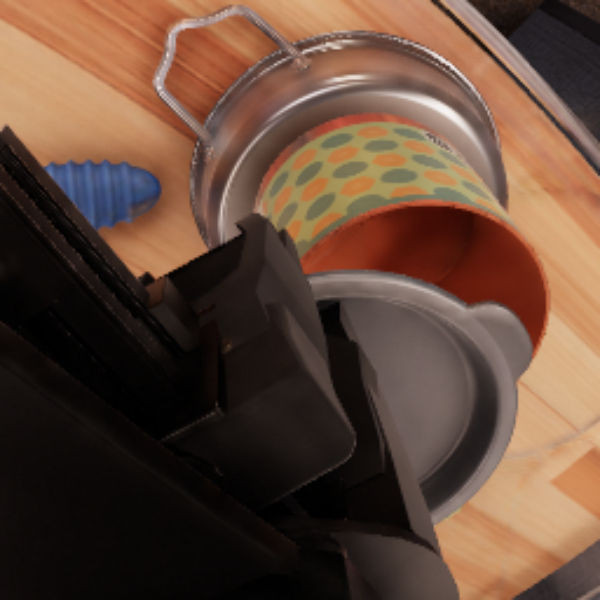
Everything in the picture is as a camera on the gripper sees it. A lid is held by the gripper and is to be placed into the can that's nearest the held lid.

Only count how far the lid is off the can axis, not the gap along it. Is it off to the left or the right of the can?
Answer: left
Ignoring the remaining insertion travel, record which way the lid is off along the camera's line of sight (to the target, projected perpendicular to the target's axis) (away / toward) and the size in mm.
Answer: Toward, 9.9 mm
